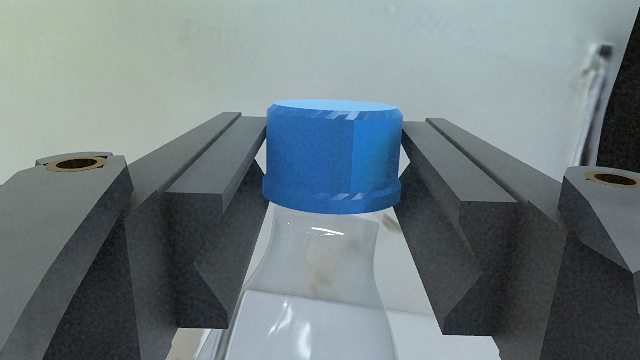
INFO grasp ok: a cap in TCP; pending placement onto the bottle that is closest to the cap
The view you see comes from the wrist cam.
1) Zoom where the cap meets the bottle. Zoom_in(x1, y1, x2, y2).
zoom_in(220, 30, 450, 260)
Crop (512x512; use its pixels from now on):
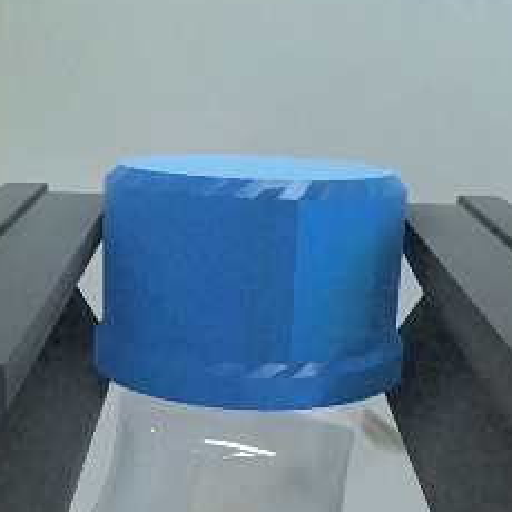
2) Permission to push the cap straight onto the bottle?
No. Tilt the cap's upper end 6° to the right, pivoting on its leading end. Then push it straight on.
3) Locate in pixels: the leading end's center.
[247, 361]
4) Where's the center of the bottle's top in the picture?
[238, 410]
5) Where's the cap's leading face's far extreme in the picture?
[252, 324]
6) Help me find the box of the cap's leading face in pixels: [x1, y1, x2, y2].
[94, 323, 401, 411]
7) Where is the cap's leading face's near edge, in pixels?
[239, 411]
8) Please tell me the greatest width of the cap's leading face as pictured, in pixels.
307
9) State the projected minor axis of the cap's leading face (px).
87
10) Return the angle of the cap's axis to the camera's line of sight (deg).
74
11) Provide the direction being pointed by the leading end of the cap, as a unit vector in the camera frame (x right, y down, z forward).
[-0.03, 0.97, 0.26]
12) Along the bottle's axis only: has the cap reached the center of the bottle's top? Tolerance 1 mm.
No
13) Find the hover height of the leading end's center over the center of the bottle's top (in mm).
5.5
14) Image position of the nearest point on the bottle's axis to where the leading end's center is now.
[245, 362]
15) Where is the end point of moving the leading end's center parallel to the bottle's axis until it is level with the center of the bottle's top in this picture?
[239, 409]
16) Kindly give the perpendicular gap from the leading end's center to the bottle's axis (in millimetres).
0.5
